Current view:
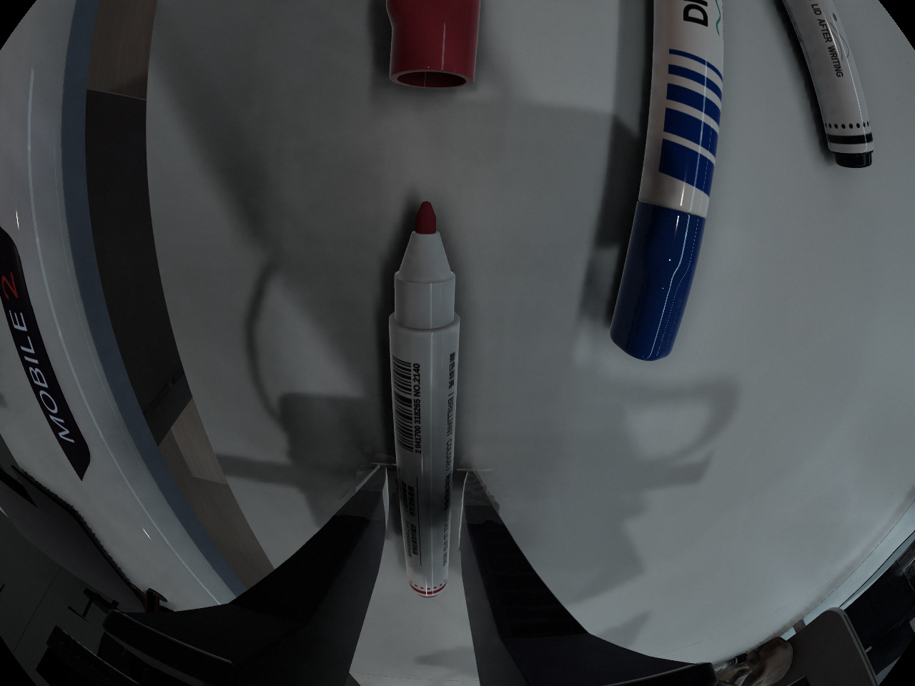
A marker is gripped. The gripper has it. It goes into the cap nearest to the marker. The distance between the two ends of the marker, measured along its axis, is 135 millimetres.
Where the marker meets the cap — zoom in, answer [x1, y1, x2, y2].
[290, 0, 650, 360]
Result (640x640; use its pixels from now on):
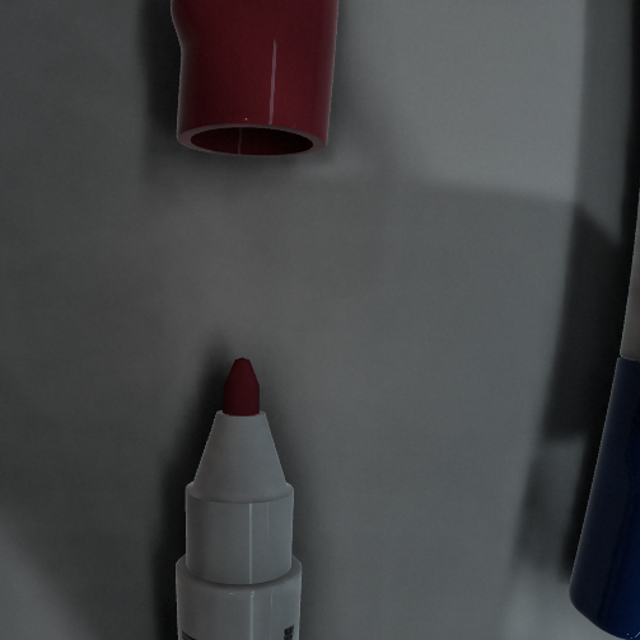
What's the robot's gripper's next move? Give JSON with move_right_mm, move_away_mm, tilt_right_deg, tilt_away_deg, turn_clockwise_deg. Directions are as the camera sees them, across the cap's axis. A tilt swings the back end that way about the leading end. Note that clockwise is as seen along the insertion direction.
{"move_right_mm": -0.3, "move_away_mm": -1.8, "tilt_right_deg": -1, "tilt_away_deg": 0, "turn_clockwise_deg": 0}
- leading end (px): (242, 357)
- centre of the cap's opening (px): (251, 142)
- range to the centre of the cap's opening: 7.2 cm
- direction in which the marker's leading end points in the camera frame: [0.04, -0.90, -0.44]
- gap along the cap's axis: 23.0 mm
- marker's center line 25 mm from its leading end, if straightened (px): (234, 574)
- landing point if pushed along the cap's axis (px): (254, 146)
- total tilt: 1°
